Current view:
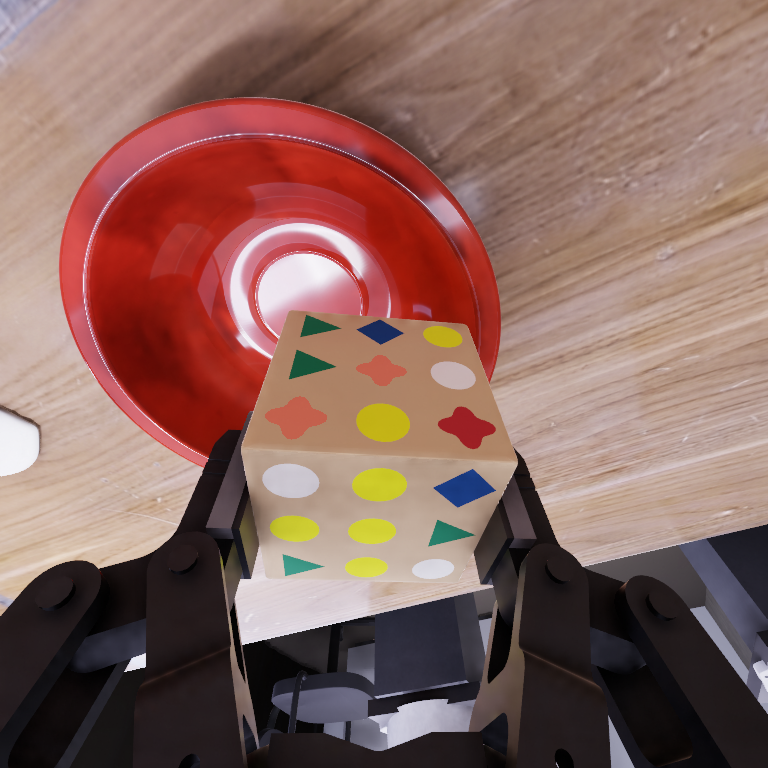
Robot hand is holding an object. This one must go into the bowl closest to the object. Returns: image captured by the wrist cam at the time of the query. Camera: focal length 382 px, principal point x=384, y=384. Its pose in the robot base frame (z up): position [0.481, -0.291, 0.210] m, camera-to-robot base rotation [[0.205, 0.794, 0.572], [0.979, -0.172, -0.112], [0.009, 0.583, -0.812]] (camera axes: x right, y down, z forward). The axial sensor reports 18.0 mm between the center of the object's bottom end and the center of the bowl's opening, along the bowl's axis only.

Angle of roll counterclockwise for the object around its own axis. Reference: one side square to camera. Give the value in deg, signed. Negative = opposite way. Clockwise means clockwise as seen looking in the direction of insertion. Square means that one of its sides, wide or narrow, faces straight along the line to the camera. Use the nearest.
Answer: -4.9
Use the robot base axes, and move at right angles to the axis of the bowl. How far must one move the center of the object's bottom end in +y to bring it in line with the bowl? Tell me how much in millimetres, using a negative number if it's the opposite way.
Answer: -31.7
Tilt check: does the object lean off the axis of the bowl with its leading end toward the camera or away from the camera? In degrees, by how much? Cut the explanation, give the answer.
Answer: toward, 3.3°
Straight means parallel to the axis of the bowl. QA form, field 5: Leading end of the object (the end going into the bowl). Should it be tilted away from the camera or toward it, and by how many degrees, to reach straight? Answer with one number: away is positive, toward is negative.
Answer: 3.3°
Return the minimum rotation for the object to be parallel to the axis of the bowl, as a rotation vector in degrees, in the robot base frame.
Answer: [0, -4, 0]
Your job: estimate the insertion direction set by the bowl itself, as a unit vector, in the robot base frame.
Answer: [0.00, 0.00, -1.00]
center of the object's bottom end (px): x=372, y=384
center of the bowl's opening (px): x=290, y=358
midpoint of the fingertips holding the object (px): x=372, y=446
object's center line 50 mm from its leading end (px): x=372, y=508
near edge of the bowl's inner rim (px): x=315, y=144
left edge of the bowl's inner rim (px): x=88, y=318
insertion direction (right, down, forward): [-0.01, -0.58, 0.81]
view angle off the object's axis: 39.4°
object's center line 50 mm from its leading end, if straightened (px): x=369, y=500
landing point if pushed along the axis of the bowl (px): x=372, y=358
